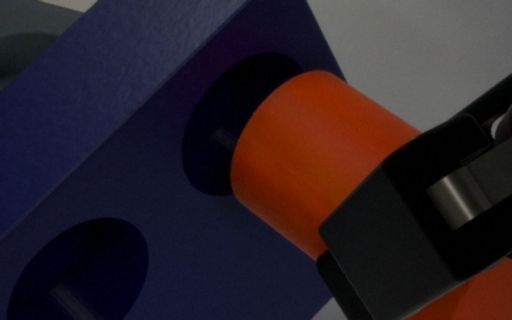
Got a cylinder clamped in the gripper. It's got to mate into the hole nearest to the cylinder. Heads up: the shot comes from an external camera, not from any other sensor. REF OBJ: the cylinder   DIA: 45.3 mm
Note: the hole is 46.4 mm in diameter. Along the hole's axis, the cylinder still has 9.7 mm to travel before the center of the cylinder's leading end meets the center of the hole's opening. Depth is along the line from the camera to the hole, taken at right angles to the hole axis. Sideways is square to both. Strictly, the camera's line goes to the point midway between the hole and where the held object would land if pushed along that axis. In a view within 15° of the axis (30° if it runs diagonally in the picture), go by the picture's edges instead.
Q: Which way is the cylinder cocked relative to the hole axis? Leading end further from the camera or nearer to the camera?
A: Nearer
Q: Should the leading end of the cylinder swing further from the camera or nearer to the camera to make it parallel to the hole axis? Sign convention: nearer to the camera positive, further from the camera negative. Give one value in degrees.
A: -4
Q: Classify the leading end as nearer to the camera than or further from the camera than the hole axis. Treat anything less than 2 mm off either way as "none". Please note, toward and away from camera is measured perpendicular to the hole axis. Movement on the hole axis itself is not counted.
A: Further
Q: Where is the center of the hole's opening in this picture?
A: (247, 125)
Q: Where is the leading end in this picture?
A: (289, 140)
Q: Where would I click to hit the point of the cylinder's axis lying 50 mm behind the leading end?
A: (417, 232)
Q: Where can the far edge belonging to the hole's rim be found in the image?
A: (286, 154)
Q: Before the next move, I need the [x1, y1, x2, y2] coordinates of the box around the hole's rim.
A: [181, 52, 308, 195]
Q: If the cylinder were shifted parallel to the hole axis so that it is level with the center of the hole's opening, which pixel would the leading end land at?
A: (267, 124)
